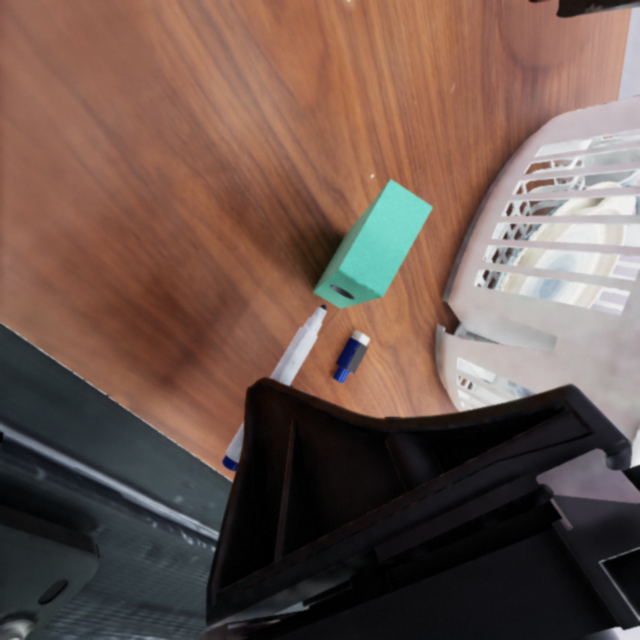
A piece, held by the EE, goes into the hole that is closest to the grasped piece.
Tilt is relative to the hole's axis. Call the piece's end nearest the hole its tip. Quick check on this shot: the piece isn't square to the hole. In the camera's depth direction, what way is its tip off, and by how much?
Away from the camera, 4°
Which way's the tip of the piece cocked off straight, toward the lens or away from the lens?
Away
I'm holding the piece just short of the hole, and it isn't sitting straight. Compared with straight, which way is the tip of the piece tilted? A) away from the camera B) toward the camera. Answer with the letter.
A
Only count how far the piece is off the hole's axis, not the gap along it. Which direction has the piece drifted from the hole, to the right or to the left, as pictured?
It has drifted to the left.
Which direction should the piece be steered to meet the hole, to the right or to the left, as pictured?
It should be steered to the right.
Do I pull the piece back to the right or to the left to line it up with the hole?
right
